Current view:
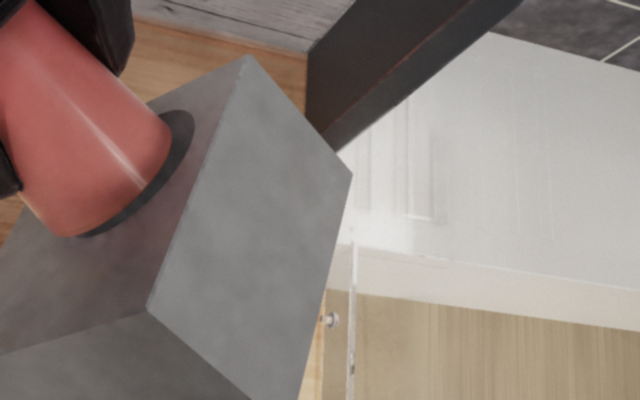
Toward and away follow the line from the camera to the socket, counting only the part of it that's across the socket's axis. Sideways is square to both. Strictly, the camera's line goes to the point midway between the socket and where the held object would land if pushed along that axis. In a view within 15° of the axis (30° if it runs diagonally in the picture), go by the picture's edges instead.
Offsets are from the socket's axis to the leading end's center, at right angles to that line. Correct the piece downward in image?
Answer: No

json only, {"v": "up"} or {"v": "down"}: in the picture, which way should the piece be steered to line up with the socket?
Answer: {"v": "up"}

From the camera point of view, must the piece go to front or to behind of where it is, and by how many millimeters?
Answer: To front, 2.3 mm

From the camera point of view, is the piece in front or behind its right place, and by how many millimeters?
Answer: Behind, 2.3 mm

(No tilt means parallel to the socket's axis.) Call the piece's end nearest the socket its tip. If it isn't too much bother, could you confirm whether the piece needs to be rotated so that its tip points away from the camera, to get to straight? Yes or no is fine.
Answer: No

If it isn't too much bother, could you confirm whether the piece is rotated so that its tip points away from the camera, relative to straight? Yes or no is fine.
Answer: Yes

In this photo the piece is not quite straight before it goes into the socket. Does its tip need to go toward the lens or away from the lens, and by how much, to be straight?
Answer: Toward the lens, 2°

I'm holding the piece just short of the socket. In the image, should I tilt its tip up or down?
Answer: Up

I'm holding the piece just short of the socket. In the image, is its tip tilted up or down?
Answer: Down
